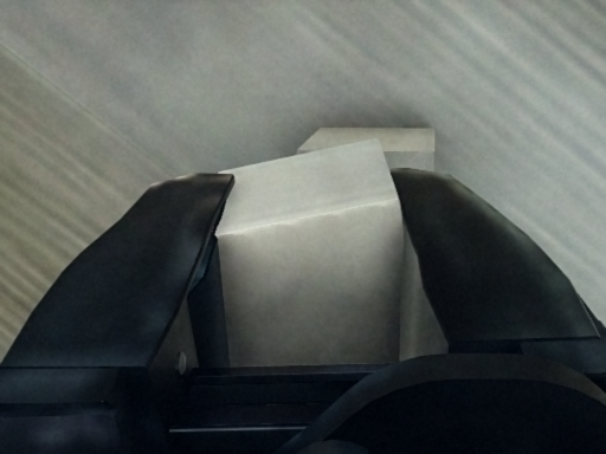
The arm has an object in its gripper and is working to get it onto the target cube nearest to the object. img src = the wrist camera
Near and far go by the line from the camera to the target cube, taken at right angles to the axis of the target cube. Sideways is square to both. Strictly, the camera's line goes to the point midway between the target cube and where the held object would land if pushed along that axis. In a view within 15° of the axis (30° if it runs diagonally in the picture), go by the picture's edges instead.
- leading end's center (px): (314, 227)
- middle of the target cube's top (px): (363, 216)
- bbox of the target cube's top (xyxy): [295, 149, 435, 282]
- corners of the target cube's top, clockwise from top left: (295, 149), (435, 150), (430, 282), (299, 275)
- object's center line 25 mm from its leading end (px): (314, 299)
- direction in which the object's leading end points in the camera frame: [0.02, -0.41, 0.91]
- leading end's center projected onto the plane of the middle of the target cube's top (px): (331, 198)
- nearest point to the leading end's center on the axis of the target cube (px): (351, 249)
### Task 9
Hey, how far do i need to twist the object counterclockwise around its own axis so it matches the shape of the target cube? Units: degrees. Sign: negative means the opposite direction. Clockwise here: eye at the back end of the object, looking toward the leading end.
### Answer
-11
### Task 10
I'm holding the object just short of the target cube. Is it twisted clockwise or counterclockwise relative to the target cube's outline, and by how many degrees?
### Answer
Counterclockwise, 11 degrees.
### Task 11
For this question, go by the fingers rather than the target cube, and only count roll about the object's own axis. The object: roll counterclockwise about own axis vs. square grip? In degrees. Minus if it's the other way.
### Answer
10
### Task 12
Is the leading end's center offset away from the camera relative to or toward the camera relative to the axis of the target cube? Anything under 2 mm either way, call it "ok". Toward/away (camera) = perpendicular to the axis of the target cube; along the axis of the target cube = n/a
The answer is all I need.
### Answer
ok
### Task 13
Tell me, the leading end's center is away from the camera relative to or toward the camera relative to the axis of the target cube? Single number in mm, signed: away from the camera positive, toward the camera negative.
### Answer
-0.8
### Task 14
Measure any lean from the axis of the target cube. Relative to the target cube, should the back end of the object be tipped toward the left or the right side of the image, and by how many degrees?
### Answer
Toward the left side, 12 degrees
